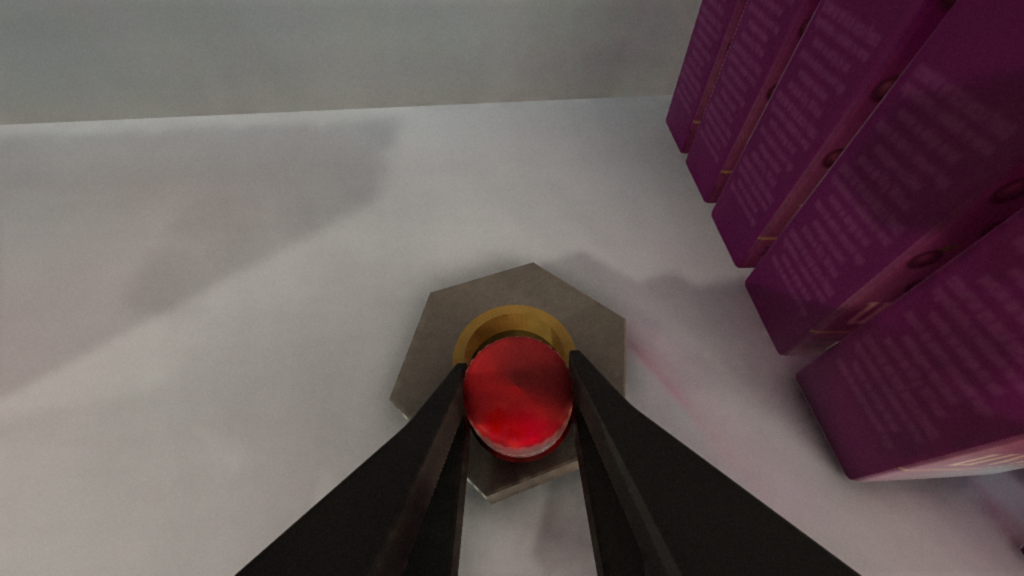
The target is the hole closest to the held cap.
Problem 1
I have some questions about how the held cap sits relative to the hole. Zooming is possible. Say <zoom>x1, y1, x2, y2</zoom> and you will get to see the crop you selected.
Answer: <zoom>320, 106, 790, 576</zoom>
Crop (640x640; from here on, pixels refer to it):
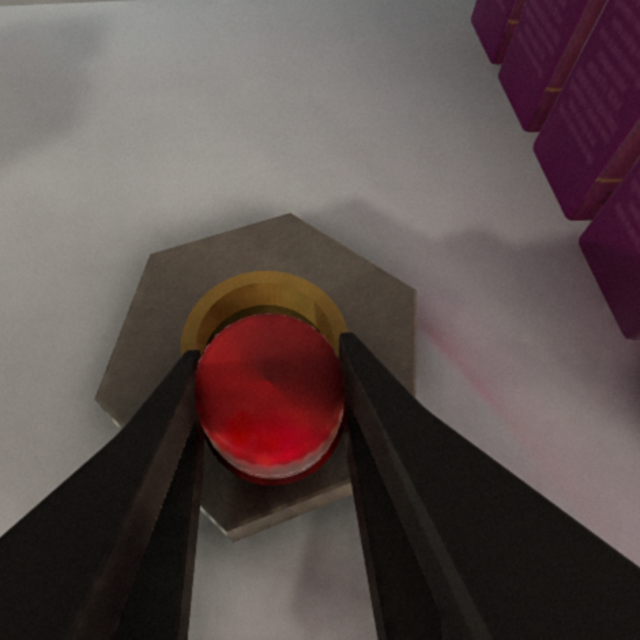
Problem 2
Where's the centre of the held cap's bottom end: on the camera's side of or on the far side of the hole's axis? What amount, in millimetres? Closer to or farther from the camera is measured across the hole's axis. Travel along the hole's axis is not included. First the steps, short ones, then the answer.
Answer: Leading end at (272,406), hole at (264,340)
Gap along the axis ≈ 7.1 mm
Pushed straight in, it lands at (273,417)
Its miss has a component of 76.5 px towards the camera
Scale that way ≈ 3.81 px/mm
Offset = 76.5 / 3.81 = 20.1 mm
So: Camera's side, 20.1 mm
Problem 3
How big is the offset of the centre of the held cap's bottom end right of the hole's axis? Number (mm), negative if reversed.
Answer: 1.0
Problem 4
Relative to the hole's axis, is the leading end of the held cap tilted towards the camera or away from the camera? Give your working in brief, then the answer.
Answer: Leading end at (272,406)
20 mm back along its center line: (269,384)
If it were straight, that would be at (270,371)
The difference has a component of 12.4 px towards the camera
At about 4.9 px/mm, that's 12.4 / 4.9 = 2.5 mm
Its top leans asin(2.5 / 20) = 7° that way, so its leading end points away from the camera
So: Away
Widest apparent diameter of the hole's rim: 138 px
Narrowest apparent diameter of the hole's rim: 125 px
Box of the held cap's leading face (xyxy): [201, 338, 345, 485]
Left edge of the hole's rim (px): (195,344)
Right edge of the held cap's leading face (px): (344,402)
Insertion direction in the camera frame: [0.03, 0.59, 0.80]
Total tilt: 7°
